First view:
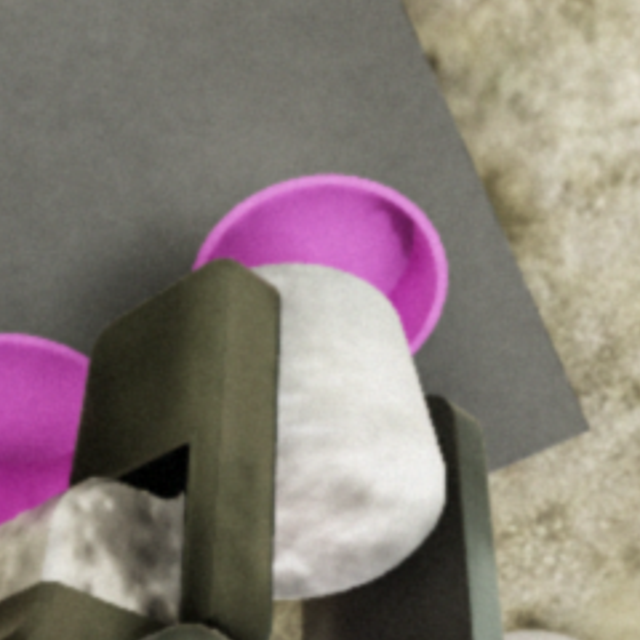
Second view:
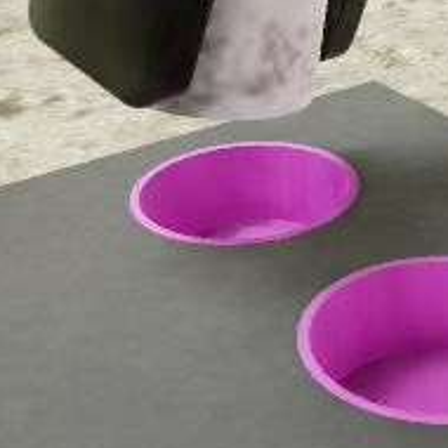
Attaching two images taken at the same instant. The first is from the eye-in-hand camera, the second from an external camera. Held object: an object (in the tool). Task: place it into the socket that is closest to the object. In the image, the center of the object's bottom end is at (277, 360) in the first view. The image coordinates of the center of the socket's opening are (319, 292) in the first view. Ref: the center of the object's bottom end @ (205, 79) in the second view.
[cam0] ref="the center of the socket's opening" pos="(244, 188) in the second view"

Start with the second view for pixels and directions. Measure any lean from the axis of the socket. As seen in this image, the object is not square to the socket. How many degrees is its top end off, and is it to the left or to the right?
11 degrees, to the right

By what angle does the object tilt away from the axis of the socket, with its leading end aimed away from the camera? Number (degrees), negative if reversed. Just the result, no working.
-1

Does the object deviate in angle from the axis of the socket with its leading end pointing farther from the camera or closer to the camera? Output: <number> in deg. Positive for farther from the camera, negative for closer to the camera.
-1

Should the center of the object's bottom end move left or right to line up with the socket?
right

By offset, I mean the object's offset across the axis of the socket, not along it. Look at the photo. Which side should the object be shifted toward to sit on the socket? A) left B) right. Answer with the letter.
B

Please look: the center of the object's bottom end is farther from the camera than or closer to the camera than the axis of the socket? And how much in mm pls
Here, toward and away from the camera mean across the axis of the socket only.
closer, 7.8 mm
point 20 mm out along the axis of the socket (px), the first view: (345, 384)
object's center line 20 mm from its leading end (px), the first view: (303, 507)
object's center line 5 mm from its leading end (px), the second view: (208, 41)
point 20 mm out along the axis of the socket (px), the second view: (232, 56)
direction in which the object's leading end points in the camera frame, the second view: [-0.14, 0.88, 0.46]
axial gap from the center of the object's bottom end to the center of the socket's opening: 20.0 mm
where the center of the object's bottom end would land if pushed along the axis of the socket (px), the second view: (220, 215)
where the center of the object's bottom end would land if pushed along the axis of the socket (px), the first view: (258, 269)
